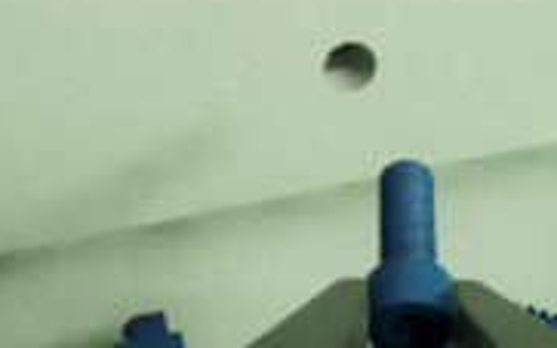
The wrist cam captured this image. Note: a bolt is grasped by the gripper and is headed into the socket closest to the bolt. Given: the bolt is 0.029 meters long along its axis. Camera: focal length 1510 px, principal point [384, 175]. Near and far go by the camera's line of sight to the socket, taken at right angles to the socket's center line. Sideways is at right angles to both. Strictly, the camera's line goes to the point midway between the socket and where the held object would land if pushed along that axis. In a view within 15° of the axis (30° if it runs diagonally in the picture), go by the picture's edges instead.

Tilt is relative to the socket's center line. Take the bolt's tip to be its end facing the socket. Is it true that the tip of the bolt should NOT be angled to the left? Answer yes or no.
no
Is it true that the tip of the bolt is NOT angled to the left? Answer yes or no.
yes
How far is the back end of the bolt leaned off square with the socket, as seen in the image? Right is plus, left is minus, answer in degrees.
-19°
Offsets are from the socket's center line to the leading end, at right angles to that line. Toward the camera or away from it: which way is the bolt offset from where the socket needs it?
Away
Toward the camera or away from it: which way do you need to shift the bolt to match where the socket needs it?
Toward
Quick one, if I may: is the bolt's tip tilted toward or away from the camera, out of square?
Toward
